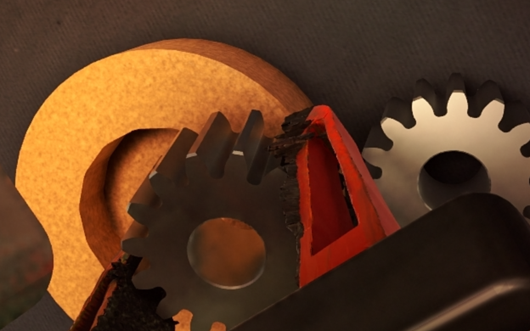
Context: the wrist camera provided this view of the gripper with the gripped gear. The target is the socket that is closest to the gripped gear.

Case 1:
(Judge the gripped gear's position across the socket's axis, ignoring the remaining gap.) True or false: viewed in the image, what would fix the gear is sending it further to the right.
False

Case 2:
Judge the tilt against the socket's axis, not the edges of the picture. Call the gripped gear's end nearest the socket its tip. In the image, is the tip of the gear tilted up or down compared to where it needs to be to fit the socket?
up

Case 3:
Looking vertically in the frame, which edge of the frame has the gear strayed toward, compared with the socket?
The top edge

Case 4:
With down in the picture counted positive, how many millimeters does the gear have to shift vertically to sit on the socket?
12.3 mm

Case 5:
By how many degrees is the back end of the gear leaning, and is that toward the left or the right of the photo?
6°, toward the right.

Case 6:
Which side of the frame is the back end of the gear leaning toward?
Right

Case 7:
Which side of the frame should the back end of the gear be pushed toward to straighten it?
Left
